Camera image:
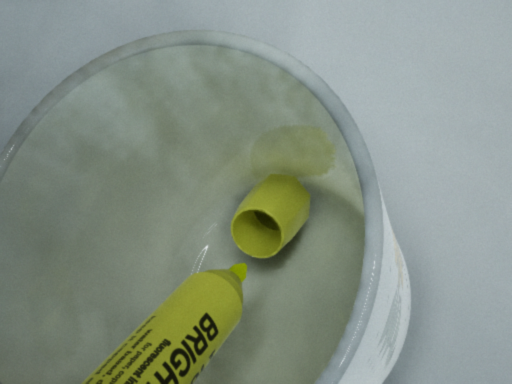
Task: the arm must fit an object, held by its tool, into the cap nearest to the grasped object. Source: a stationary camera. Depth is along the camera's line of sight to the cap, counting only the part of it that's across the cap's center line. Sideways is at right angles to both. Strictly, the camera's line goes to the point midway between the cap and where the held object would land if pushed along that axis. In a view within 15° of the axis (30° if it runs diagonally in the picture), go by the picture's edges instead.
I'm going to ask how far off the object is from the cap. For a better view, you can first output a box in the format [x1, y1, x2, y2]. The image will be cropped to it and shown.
[180, 160, 370, 350]
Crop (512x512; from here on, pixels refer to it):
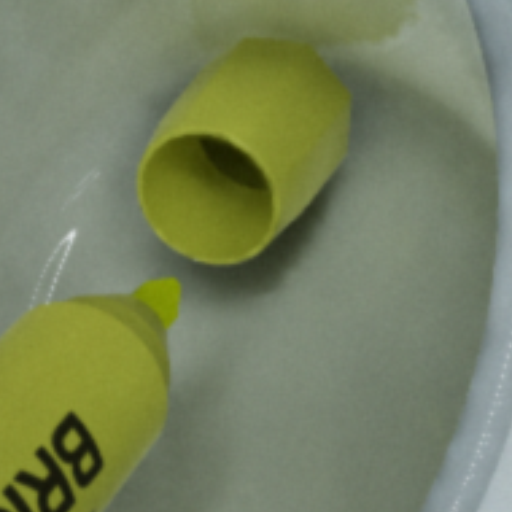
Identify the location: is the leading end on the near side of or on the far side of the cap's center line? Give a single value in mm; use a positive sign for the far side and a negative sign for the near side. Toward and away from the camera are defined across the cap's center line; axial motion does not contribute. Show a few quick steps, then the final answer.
Leading end at (164, 290), cap at (206, 197)
Gap along the axis ≈ 21.2 mm
Pushed straight in, it lands at (238, 192)
Its miss has a component of 23.6 px to the near side
Scale that way ≈ 8.03 px/mm
Offset = 23.6 / 8.03 = 2.9 mm
So: -2.9
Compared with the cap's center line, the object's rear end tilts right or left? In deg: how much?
Left, 3°
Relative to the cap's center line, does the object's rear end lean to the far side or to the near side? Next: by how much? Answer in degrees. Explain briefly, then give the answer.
If it were straight, the object would be seen about 37° from end-on
It's seen about 39° from end-on
Its rear end leans 39 - 37 = 2° to the far side, so its leading end points to the near side
So: Far side, 2°
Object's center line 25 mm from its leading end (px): (38, 436)
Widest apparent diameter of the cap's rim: 140 px
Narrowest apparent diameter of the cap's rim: 116 px
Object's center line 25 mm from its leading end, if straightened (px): (55, 437)
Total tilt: 4°
